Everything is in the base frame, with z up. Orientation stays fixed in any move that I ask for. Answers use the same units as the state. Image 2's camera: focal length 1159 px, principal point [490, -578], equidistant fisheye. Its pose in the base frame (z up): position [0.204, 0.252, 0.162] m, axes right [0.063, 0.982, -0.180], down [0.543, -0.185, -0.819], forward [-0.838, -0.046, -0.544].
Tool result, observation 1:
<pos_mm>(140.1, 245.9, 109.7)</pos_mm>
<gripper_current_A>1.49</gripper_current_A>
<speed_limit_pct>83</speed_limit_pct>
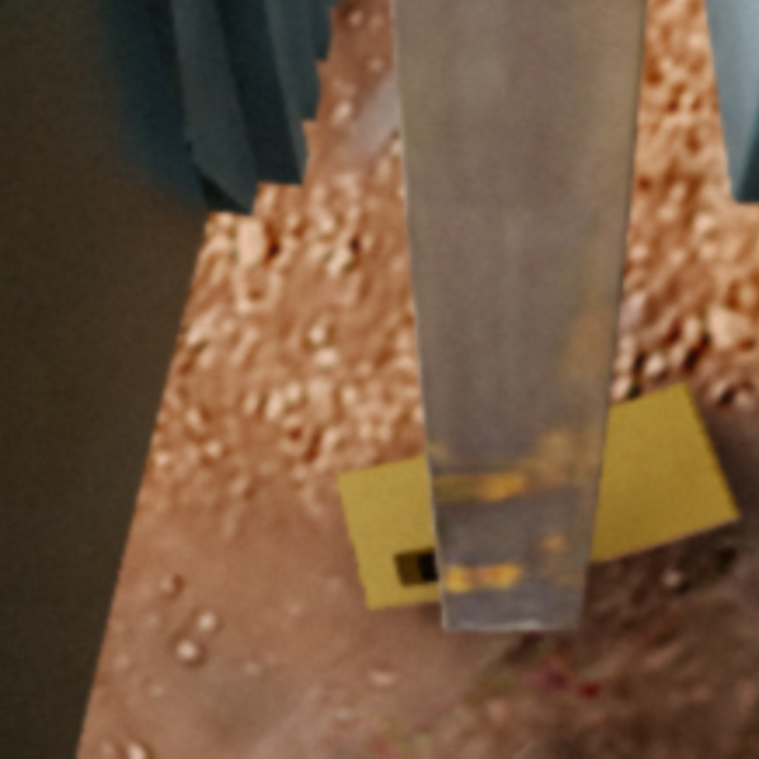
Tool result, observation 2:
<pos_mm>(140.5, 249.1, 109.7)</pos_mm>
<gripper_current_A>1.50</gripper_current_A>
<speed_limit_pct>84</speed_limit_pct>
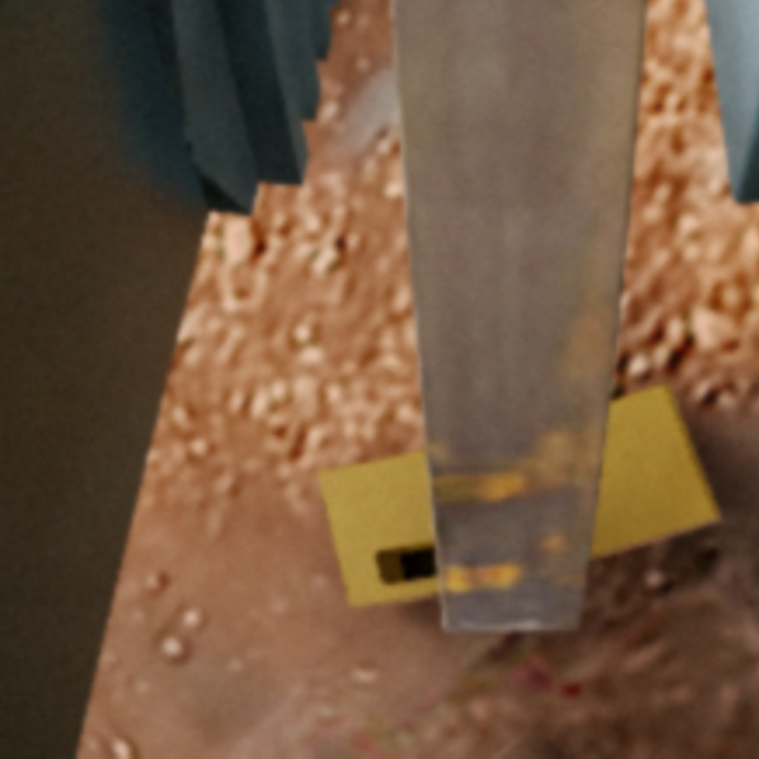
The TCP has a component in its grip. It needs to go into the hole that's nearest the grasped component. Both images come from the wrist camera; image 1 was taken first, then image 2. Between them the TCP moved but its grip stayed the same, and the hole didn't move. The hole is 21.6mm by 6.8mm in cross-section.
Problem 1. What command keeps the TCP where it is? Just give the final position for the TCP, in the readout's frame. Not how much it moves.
(140.5, 249.1, 109.7)
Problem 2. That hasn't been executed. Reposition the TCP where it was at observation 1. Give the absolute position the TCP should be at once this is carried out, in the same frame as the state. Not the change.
(140.1, 245.9, 109.7)
